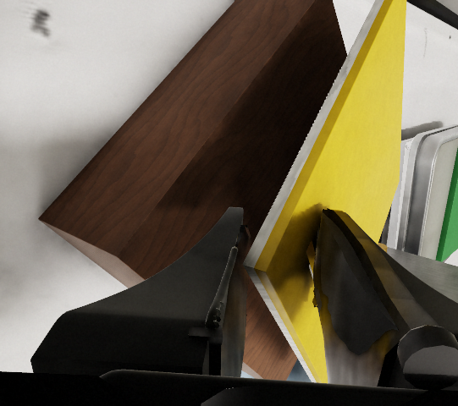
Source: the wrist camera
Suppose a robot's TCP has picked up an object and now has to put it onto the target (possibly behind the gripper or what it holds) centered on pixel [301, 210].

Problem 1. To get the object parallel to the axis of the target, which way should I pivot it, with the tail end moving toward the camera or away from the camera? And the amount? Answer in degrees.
11° toward

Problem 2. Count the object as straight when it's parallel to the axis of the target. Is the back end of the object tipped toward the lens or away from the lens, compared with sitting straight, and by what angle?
Away from the lens, 11°

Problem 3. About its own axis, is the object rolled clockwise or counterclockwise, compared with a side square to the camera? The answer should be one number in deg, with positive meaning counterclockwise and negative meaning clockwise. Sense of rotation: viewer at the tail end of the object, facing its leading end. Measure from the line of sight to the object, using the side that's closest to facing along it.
-32

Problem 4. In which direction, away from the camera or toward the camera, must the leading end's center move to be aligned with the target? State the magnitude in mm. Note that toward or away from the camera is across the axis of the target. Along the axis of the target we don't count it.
6.1 mm away

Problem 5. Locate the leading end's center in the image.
(347, 202)

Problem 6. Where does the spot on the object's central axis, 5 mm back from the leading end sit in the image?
(360, 205)

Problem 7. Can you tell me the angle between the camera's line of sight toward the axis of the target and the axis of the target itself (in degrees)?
60

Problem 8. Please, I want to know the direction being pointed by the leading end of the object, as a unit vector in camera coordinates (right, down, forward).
[-0.89, -0.22, 0.40]

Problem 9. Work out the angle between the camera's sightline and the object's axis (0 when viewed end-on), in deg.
77

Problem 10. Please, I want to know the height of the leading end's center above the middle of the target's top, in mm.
23.2

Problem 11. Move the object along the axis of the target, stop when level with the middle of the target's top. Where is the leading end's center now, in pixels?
(298, 191)

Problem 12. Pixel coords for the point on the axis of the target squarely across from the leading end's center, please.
(349, 222)

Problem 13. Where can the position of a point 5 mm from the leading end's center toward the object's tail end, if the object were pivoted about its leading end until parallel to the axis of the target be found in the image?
(359, 205)
